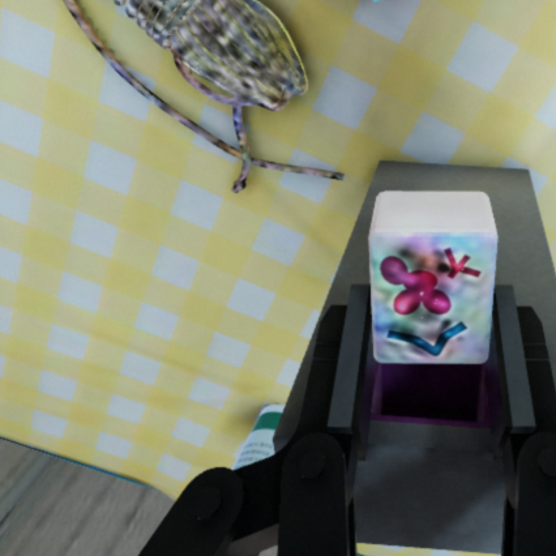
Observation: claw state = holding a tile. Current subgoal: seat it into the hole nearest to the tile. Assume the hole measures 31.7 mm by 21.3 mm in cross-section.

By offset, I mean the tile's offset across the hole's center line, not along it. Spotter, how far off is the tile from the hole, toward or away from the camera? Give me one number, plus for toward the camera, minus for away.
-3.6 mm

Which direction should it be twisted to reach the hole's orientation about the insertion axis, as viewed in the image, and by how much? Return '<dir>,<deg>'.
clockwise,4.4
